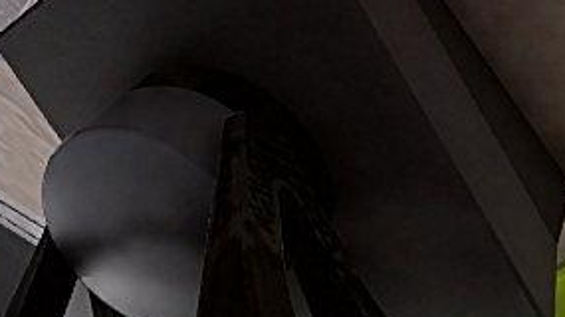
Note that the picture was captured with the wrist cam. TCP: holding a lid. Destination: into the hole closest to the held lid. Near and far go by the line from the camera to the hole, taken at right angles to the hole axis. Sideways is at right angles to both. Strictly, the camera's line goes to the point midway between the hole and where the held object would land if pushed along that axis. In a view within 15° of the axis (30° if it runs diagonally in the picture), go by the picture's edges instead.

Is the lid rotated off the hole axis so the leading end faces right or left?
Left
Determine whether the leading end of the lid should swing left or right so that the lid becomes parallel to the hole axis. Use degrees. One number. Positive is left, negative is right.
-2
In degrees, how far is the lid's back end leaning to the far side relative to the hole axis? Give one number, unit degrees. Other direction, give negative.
-4
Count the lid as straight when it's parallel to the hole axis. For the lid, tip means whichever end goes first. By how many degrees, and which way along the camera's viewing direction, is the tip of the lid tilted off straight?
4° away from the camera
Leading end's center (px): (183, 189)
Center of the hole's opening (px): (213, 176)
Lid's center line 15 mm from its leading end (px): (150, 229)
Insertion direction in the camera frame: [0.47, -0.44, 0.76]
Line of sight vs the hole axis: 44 degrees
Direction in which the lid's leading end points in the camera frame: [0.42, -0.42, 0.81]
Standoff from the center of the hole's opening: 8.2 mm
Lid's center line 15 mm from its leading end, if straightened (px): (146, 230)
